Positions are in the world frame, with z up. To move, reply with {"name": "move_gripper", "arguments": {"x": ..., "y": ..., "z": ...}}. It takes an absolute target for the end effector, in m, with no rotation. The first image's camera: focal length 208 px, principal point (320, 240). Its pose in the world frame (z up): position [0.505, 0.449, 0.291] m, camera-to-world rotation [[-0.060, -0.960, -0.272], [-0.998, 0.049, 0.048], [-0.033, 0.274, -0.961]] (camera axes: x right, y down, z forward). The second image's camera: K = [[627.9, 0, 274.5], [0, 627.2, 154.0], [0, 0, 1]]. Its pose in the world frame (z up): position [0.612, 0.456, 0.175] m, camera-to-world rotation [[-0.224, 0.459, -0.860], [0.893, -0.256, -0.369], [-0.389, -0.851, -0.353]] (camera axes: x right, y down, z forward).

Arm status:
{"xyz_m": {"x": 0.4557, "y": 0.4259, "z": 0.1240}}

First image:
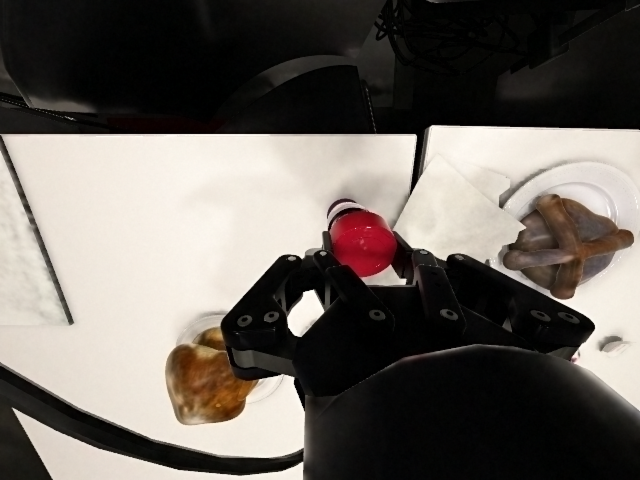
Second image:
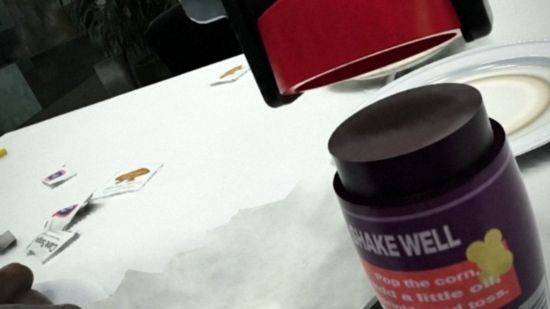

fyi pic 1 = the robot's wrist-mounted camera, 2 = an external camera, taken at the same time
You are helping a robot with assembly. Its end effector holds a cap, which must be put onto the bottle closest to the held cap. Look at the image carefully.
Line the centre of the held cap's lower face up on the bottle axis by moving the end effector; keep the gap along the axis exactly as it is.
{"name": "move_gripper", "arguments": {"x": 0.4530, "y": 0.4271, "z": 0.1240}}
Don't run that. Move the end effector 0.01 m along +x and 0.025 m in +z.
{"name": "move_gripper", "arguments": {"x": 0.4657, "y": 0.4259, "z": 0.1490}}
